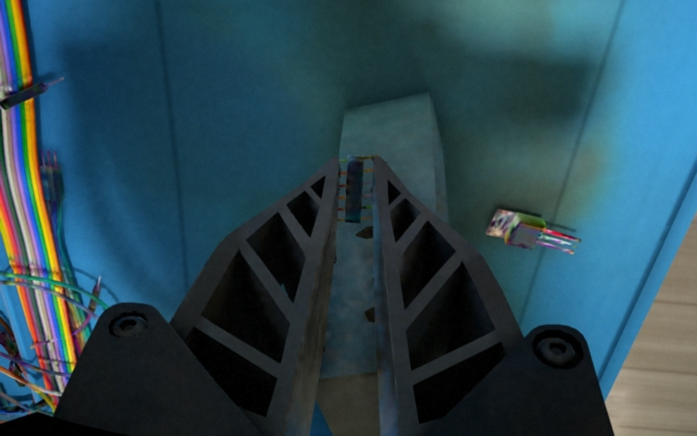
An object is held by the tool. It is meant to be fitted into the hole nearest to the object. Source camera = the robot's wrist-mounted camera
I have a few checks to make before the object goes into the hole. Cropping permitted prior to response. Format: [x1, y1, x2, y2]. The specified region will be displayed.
[280, 100, 450, 270]
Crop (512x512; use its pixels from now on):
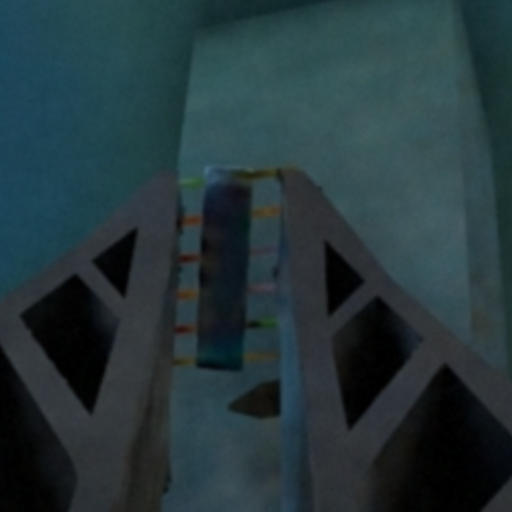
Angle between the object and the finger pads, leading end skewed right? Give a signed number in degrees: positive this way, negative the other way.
-2
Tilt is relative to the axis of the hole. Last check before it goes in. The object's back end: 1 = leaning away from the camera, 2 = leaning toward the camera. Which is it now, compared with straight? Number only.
2
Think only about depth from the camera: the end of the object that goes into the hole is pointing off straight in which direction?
Away from the camera
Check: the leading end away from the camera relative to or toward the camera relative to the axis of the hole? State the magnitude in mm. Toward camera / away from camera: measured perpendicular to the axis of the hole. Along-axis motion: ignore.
Away, 1.4 mm
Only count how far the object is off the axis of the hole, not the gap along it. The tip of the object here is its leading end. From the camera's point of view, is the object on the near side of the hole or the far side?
The far side.
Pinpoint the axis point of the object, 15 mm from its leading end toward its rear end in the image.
(238, 194)
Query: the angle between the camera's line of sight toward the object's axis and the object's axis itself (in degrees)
51°
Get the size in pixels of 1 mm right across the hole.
13.9
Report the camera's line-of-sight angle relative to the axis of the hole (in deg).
52°
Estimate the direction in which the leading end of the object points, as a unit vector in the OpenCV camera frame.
[-0.04, 0.78, 0.62]
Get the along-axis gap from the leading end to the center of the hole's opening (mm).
3.0 mm
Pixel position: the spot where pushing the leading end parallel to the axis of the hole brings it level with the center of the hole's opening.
(237, 400)
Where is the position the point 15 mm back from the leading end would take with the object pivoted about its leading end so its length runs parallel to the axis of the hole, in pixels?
(169, 199)
